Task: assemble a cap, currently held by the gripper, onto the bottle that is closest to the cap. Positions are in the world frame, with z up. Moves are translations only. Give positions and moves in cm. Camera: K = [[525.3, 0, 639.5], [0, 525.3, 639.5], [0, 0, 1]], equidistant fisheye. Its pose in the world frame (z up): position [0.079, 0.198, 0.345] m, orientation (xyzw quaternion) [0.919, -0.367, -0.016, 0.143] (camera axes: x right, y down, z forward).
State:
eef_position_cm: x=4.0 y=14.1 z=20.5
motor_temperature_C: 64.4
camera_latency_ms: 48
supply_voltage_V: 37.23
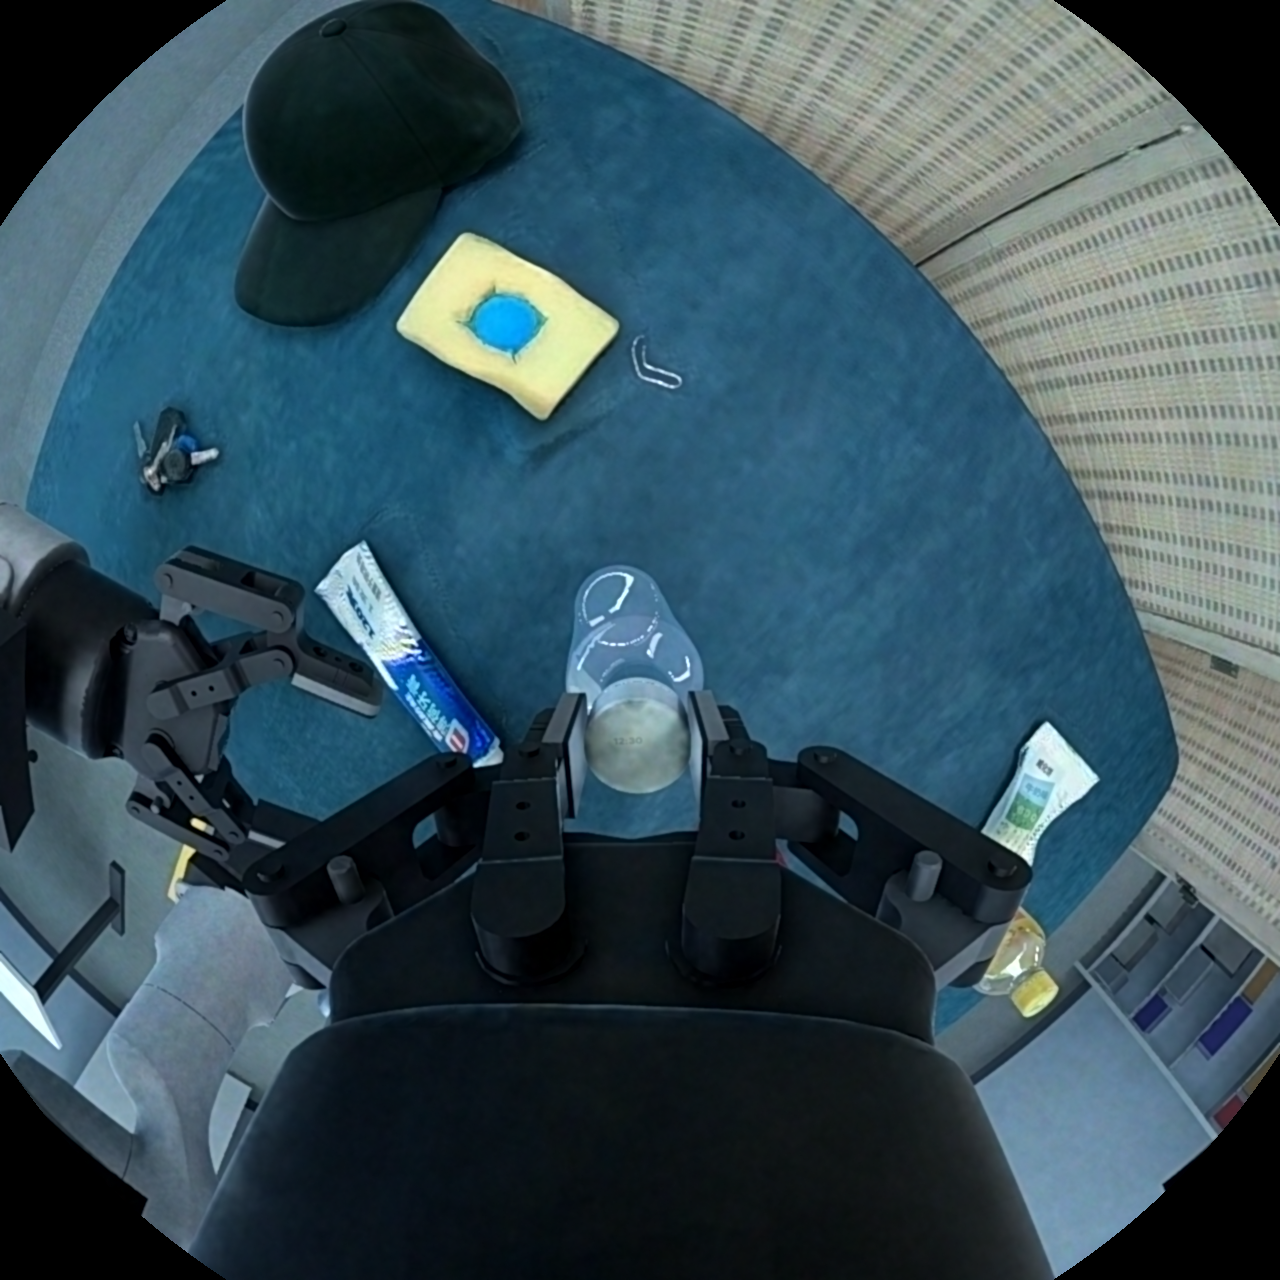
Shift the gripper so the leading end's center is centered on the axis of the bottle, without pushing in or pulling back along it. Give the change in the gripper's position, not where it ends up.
x=0.0 y=-0.3 z=0.0
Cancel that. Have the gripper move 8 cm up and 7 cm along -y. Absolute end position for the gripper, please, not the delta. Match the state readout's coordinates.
x=4.0 y=7.1 z=28.5
